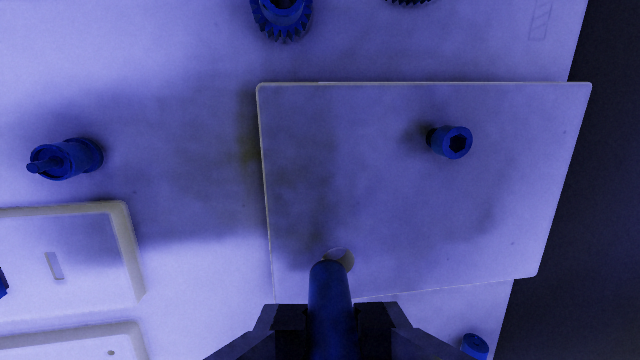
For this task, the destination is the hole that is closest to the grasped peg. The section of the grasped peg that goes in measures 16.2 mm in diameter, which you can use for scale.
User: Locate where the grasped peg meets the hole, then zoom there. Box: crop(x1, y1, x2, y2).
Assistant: crop(240, 170, 430, 360)
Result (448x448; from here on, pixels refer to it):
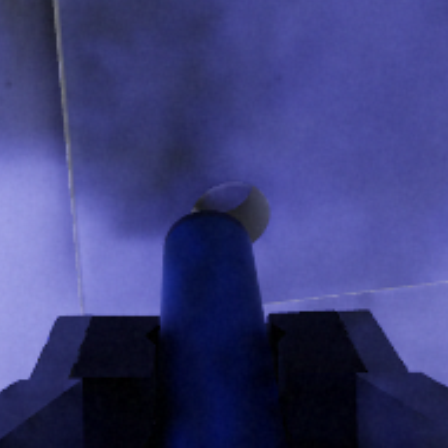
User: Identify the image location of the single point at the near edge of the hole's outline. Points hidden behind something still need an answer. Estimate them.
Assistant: [220, 184]
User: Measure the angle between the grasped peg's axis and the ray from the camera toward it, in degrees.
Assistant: 38°
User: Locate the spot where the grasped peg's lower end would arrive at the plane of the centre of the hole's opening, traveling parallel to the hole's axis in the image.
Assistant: [197, 207]
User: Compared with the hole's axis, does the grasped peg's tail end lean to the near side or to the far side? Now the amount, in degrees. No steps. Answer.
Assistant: near side, 3°
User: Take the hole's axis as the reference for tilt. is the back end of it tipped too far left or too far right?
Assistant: left
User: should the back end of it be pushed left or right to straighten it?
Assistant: right
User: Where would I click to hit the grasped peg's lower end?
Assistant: [207, 246]
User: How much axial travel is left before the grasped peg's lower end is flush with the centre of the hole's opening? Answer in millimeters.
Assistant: 12.2 mm
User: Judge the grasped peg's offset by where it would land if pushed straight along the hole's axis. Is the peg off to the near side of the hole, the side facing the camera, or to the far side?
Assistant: near
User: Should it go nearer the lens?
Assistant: No
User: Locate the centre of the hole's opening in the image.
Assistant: [230, 218]
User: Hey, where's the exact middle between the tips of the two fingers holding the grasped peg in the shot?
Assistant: [213, 355]
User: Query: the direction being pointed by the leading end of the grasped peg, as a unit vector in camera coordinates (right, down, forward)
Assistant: [0.00, -0.29, 0.96]
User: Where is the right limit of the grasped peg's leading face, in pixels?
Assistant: [250, 236]
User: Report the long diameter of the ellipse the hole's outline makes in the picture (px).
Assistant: 81 px
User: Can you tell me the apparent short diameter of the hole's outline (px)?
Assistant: 67 px
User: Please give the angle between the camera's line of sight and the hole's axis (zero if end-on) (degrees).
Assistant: 38°
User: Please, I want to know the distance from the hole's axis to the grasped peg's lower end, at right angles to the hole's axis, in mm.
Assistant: 7.8 mm
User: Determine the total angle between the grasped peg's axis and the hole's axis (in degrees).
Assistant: 8°
